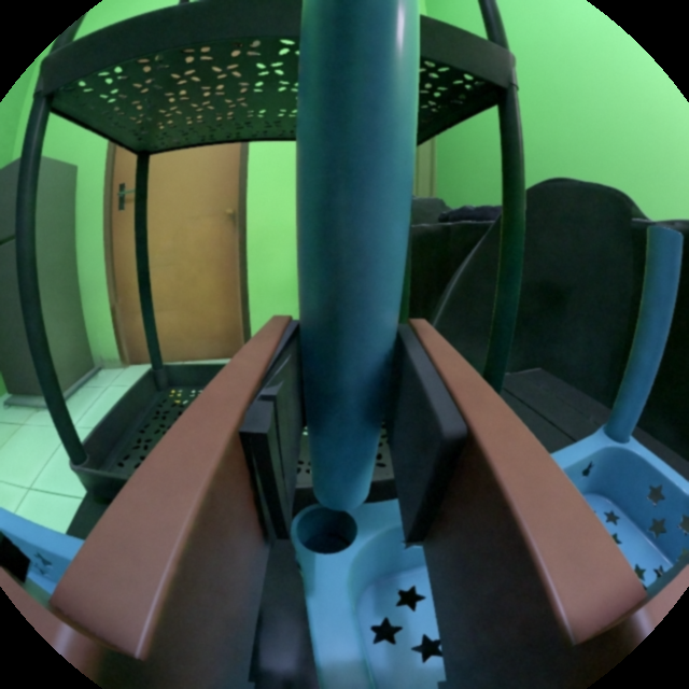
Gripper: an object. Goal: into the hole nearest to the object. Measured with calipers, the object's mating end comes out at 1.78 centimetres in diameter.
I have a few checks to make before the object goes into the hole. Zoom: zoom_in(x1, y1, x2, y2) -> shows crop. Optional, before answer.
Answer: zoom_in(130, 240, 470, 580)
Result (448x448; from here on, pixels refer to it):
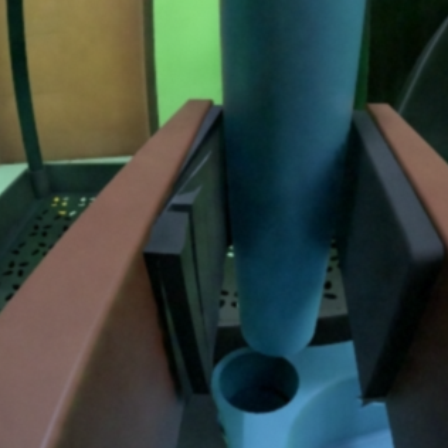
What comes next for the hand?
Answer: Swing the object's top 8° away from the viewer, pivoting on its leading end. Move the object 5 mm to the left and 8 mm toward the viewer. Then push it straight in.
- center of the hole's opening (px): (258,379)
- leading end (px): (277,328)
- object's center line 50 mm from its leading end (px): (285,146)
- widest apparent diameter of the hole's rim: 80 px
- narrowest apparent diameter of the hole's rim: 62 px
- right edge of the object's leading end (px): (314,327)
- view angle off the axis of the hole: 34°
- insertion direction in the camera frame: [-0.02, 0.94, 0.33]
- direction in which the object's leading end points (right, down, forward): [-0.03, 0.88, 0.46]
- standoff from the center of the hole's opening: 11 mm
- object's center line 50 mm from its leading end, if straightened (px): (281,129)
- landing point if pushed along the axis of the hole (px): (277,354)
